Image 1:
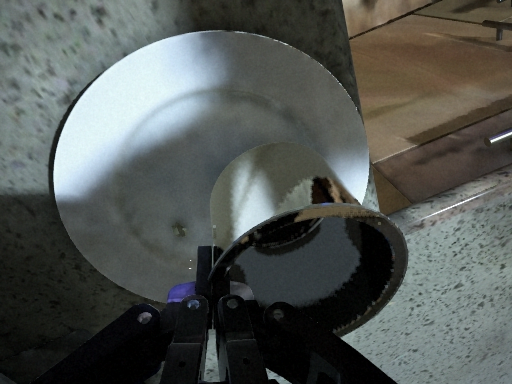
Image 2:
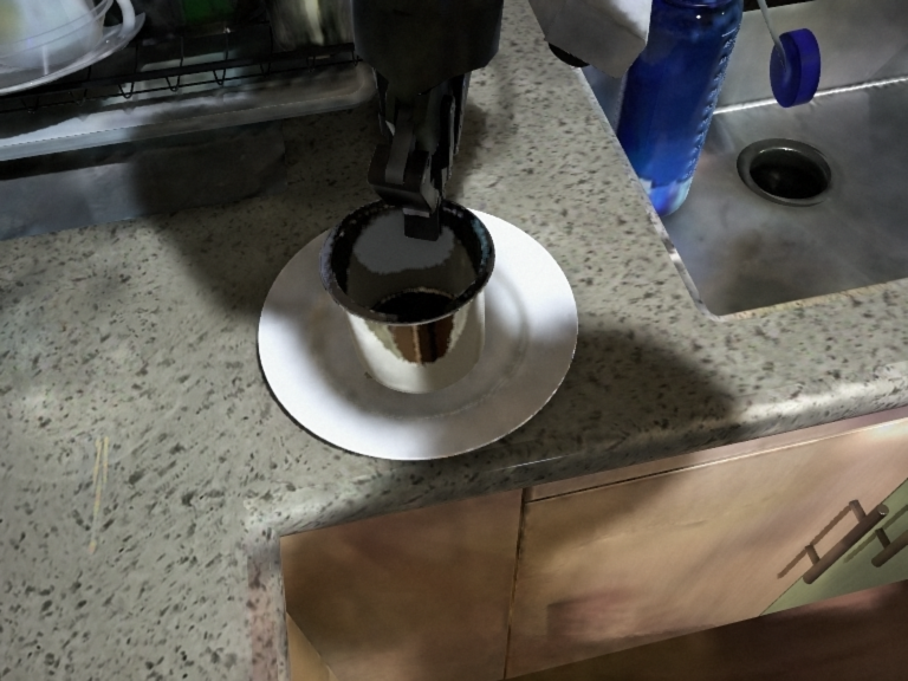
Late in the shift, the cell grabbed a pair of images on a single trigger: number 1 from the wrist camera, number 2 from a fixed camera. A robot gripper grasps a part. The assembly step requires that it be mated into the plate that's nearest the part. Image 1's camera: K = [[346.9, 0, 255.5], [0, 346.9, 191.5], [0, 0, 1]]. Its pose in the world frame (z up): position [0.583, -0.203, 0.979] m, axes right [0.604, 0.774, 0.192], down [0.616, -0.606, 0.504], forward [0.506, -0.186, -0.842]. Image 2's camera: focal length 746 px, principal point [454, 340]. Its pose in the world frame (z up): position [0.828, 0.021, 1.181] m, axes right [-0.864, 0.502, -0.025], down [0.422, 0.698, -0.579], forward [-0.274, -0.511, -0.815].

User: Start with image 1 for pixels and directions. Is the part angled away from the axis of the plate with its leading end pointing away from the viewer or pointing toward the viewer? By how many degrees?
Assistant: toward, 2°
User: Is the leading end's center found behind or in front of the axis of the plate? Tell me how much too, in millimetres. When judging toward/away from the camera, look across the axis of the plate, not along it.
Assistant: in front, 2.0 mm
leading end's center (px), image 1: [272, 197]
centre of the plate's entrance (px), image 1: [224, 202]
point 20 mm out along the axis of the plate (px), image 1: [227, 217]
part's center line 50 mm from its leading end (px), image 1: [293, 245]
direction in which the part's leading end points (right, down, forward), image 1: [-0.19, -0.53, 0.83]
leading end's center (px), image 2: [420, 339]
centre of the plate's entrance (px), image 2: [414, 315]
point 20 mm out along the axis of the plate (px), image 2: [412, 297]
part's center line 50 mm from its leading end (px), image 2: [412, 290]
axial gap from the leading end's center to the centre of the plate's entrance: 17.2 mm
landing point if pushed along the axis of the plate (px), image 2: [421, 354]
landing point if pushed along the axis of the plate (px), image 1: [267, 185]
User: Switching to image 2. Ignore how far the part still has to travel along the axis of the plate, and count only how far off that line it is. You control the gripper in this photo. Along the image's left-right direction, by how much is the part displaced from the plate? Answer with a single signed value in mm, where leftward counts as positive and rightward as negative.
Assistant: -2.1 mm
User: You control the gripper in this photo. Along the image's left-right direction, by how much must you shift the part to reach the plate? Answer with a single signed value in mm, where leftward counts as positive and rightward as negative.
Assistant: +2.1 mm
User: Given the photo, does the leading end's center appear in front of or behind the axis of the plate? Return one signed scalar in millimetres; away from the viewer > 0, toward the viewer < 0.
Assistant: -33.3
